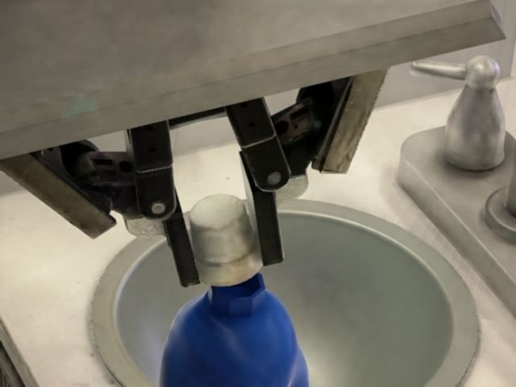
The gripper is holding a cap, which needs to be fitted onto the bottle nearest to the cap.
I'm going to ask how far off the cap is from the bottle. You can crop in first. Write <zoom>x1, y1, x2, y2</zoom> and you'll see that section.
<zoom>170, 200, 300, 330</zoom>
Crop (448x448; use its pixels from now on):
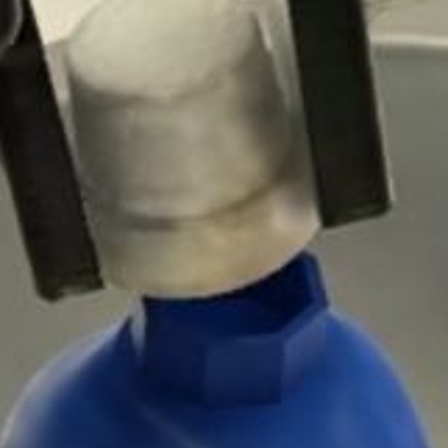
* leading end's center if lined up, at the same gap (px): (233, 221)
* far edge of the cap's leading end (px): (204, 140)
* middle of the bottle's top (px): (230, 285)
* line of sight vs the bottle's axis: 51°
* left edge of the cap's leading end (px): (78, 233)
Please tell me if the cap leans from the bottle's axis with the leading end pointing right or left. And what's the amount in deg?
11° right
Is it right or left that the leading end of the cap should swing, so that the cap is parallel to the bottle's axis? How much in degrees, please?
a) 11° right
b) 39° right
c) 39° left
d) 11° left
d
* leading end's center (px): (201, 220)
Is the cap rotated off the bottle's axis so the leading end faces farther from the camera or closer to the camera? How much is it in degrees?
2° farther
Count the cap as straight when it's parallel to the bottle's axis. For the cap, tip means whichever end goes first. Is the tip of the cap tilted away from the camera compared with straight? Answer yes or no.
yes
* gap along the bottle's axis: 8.1 mm
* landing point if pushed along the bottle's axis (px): (199, 284)
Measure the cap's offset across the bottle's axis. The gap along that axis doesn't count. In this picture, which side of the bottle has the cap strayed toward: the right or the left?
It has strayed toward the left.
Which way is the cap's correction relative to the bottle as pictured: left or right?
Right
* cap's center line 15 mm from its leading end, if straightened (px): (206, 99)
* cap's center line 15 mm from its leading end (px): (176, 103)
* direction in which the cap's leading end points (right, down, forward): [0.15, 0.78, 0.60]
